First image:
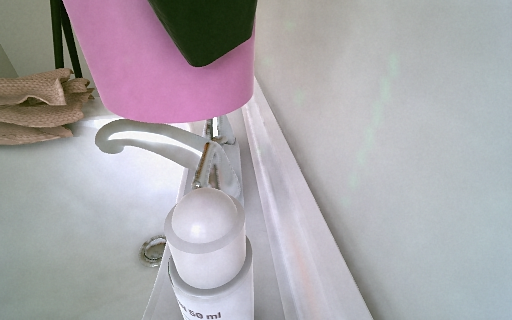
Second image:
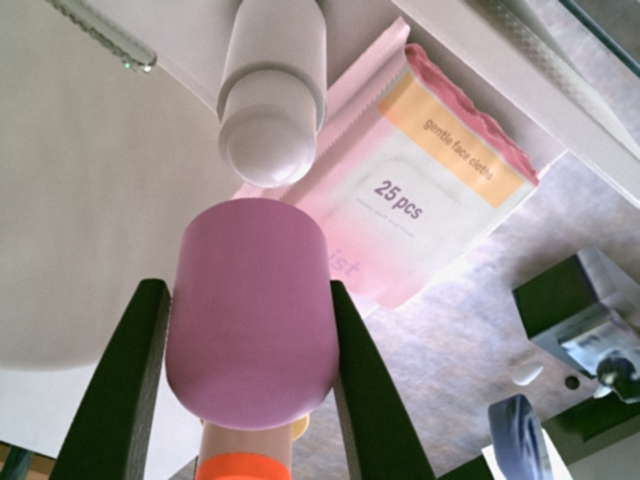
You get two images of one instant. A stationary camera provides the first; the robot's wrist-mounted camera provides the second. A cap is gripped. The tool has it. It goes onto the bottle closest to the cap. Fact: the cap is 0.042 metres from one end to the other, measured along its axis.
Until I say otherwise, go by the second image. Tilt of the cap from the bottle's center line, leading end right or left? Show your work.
Leading end at (254, 255)
30 mm back along its center line: (253, 352)
If it were straight, that would be at (243, 350)
The difference has a component of 9.9 px right
At about 4.77 px/mm, that's 9.9 / 4.77 = 2.1 mm
Its rear end leans asin(2.1 / 30) = 4° that way, so its leading end points left
Answer: left
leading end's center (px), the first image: (183, 89)
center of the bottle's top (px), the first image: (202, 196)
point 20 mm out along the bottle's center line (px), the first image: (194, 148)
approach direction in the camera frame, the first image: [-0.01, 0.82, 0.57]
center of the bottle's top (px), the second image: (265, 168)
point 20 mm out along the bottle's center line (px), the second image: (260, 210)
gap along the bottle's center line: 38.0 mm
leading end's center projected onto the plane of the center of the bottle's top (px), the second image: (264, 169)
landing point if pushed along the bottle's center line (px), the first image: (201, 196)
